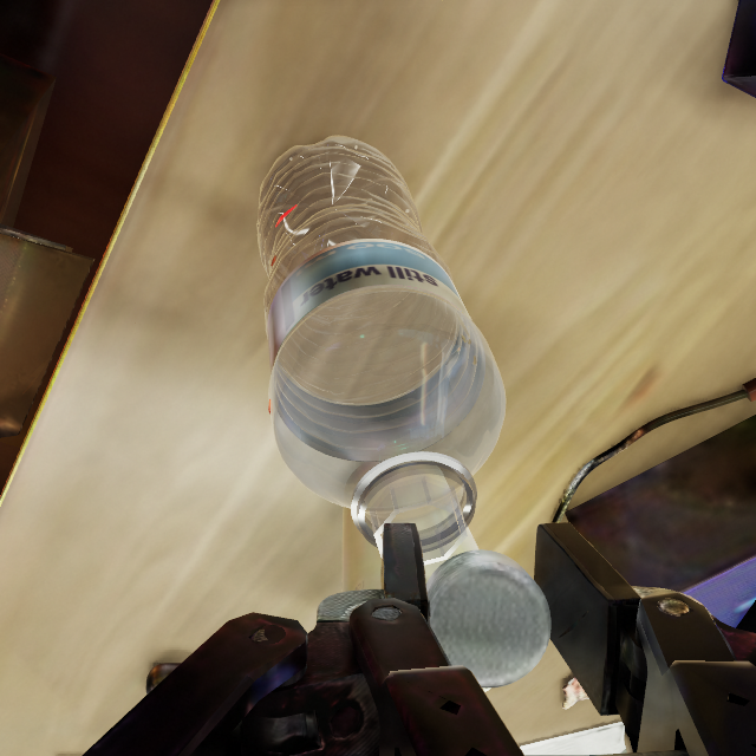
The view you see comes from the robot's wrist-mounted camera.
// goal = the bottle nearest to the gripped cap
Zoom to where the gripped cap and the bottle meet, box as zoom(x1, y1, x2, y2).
zoom(280, 450, 580, 750)
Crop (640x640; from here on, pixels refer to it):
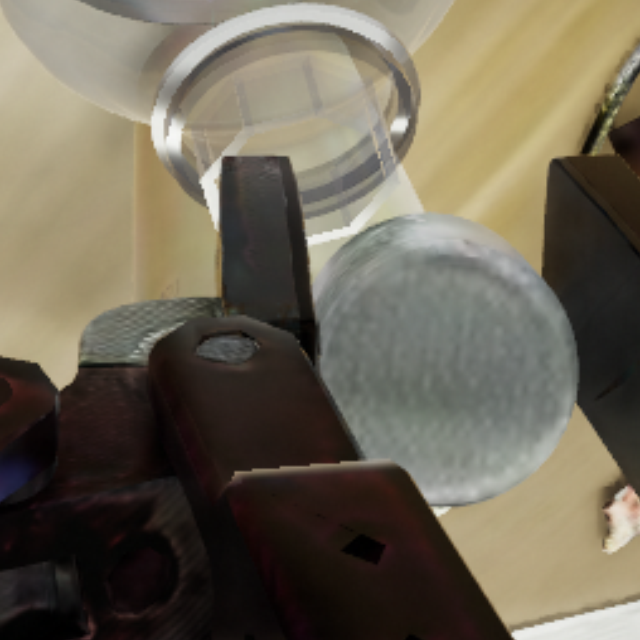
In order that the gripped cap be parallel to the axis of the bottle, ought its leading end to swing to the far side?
No
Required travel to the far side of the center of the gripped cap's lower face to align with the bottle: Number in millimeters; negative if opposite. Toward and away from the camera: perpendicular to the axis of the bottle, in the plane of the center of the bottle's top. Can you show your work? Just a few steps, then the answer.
Leading end at [425, 339], bottle at [301, 182]
Gap along the axis ≈ 14.8 mm
Pushed straight on, it lands at [391, 227]
Its miss has a component of 66.9 px to the far side
Scale that way ≈ 6.34 px/mm
Offset = 66.9 / 6.34 = 10.6 mm
So: -10.6
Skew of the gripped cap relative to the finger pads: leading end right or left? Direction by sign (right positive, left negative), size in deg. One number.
-1
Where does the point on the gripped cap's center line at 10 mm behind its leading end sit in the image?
[447, 382]
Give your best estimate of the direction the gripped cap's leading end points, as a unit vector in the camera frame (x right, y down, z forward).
[-0.08, -0.11, 0.99]
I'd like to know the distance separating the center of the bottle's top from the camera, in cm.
17.4 cm
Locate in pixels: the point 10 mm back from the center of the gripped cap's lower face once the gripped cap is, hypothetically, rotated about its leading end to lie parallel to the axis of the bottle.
[451, 425]
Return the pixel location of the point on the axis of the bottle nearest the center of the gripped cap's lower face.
[330, 295]
